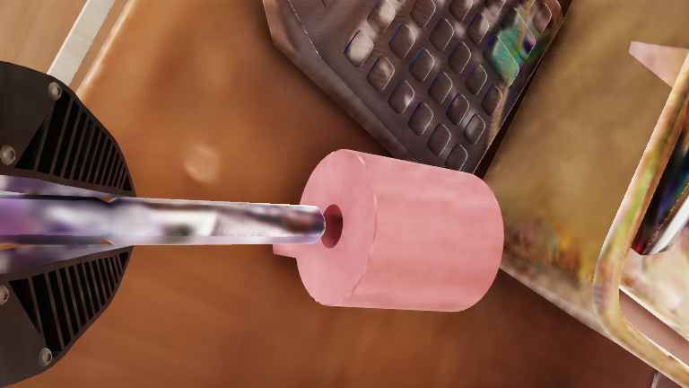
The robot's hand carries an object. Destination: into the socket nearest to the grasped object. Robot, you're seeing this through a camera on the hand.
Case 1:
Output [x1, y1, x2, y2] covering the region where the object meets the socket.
[170, 90, 400, 320]
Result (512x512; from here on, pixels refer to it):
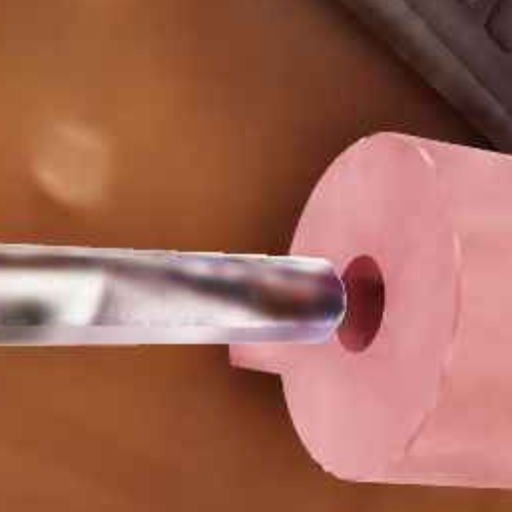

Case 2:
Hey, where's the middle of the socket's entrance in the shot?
[358, 304]

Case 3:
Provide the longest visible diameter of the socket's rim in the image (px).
99

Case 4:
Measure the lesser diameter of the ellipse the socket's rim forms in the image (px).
49

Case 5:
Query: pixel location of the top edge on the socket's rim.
[364, 254]

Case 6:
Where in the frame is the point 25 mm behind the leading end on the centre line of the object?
[185, 298]

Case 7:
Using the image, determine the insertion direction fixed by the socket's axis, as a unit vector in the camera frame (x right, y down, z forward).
[0.85, 0.13, 0.52]

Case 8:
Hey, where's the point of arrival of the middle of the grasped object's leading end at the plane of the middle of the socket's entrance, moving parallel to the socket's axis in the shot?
[371, 305]

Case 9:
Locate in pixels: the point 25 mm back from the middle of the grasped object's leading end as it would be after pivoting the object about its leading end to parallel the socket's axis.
[185, 282]

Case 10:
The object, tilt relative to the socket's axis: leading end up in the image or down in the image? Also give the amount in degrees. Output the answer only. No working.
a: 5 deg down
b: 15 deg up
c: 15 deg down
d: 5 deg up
d

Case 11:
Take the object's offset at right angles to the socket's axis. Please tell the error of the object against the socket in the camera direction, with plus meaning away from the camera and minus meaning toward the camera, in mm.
-3.8 mm

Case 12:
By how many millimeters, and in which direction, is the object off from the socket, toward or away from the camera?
3.8 mm toward the camera
